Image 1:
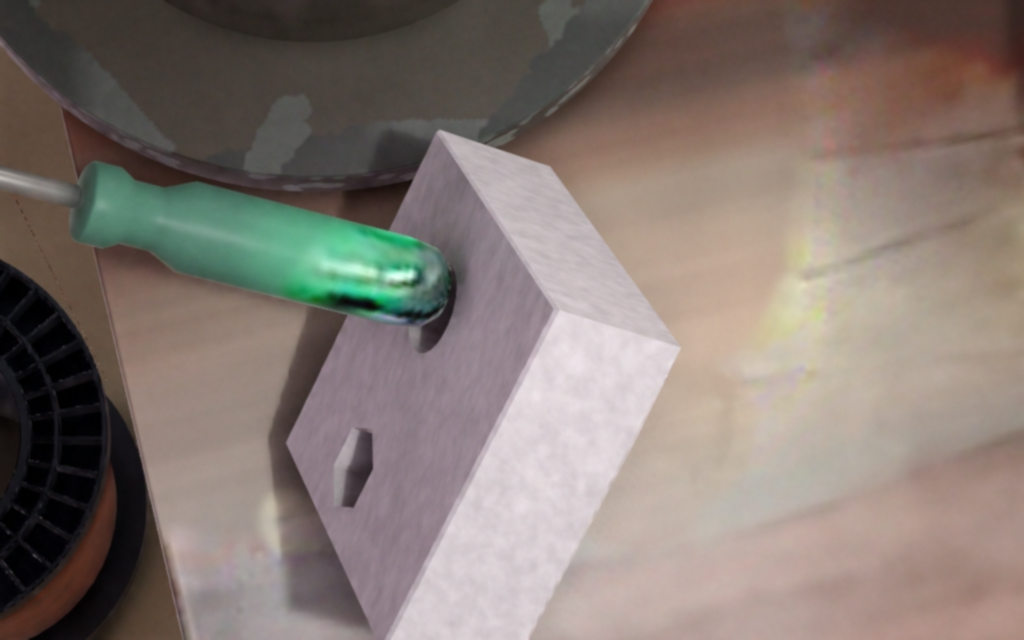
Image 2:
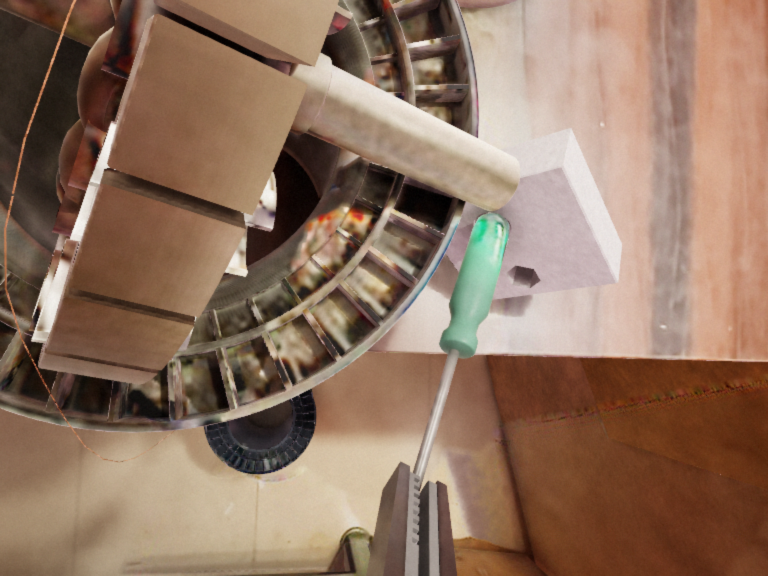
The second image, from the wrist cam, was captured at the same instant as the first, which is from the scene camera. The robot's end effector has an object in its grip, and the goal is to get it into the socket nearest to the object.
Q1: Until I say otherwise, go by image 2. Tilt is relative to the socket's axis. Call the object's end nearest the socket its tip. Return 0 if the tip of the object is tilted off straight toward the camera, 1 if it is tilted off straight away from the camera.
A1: 0

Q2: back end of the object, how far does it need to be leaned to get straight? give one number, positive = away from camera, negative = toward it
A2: -4.7°

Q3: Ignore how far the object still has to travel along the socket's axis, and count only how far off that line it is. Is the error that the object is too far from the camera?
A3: No

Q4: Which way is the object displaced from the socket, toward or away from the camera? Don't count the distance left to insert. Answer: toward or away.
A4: toward

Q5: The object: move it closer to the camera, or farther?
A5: Farther
